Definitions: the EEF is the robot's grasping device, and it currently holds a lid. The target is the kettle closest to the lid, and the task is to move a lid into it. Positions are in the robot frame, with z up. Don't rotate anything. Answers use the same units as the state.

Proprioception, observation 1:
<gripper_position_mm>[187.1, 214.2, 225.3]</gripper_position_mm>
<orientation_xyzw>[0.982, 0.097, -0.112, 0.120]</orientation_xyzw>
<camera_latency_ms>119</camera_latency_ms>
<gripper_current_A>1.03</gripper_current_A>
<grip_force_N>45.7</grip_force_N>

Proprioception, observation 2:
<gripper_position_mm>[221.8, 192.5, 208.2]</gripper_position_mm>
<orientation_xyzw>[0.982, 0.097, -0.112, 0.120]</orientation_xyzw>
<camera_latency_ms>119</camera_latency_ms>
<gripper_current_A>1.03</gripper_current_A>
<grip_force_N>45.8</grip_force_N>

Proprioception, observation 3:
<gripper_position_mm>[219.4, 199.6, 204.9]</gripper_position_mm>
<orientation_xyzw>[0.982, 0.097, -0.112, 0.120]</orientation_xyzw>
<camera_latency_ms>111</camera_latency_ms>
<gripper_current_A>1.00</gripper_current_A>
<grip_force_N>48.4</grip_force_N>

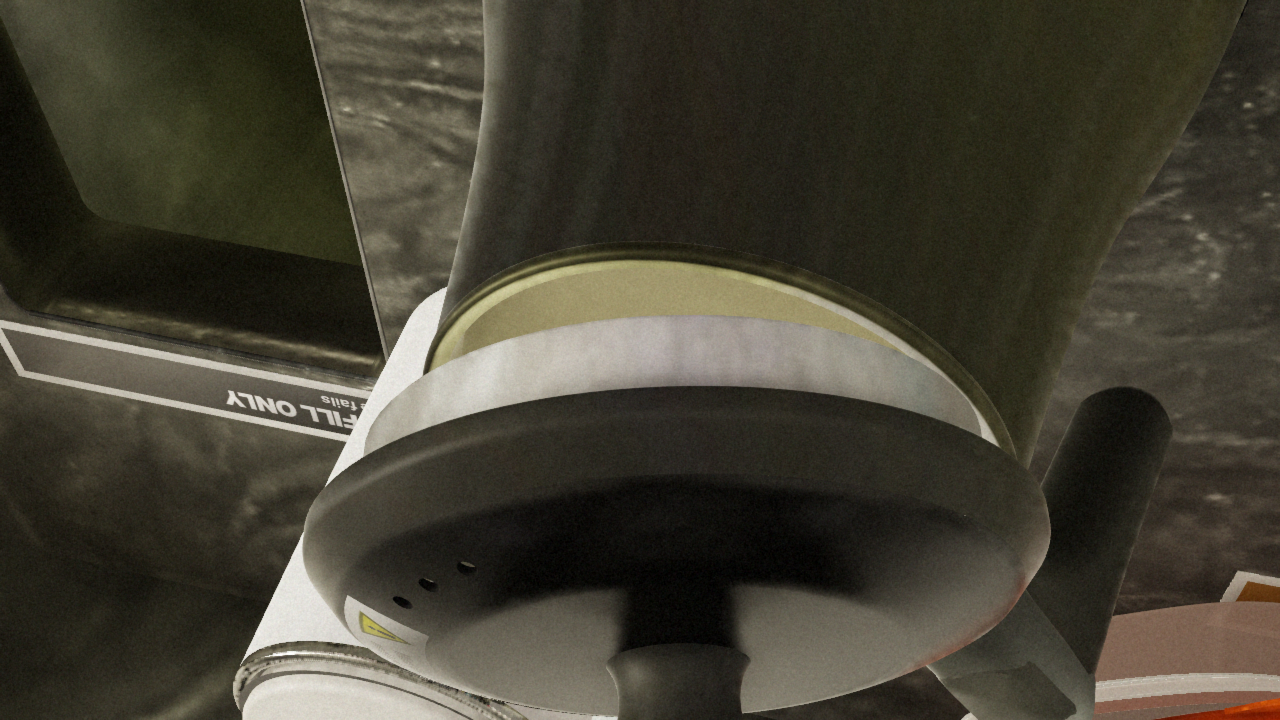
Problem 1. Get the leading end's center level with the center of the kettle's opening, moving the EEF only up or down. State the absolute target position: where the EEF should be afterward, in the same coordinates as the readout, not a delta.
[219.4, 199.6, 188.8]

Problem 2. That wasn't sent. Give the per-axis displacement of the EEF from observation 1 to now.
[32.3, -14.6, -20.4]
